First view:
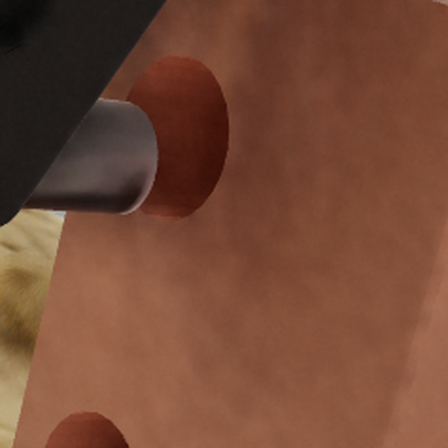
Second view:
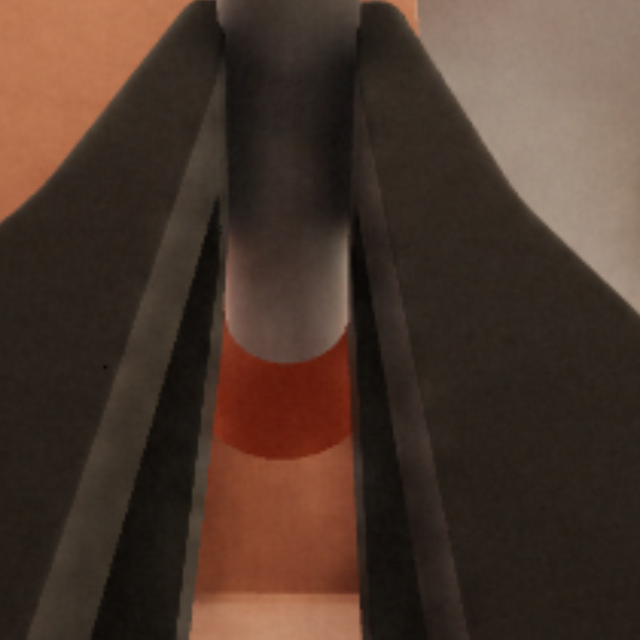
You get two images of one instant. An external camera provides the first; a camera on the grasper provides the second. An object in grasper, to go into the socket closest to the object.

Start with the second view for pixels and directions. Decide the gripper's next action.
Move the object 2.4 mm toward the viewer. Then guide it straight in.
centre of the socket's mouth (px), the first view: [171, 138]
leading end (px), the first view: [134, 159]
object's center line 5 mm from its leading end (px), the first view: [89, 155]
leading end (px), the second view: [287, 323]
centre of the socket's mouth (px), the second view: [284, 375]
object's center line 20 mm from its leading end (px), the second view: [288, 148]
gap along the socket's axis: 3.5 mm
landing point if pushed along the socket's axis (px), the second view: [287, 350]
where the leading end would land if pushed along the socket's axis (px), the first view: [163, 163]
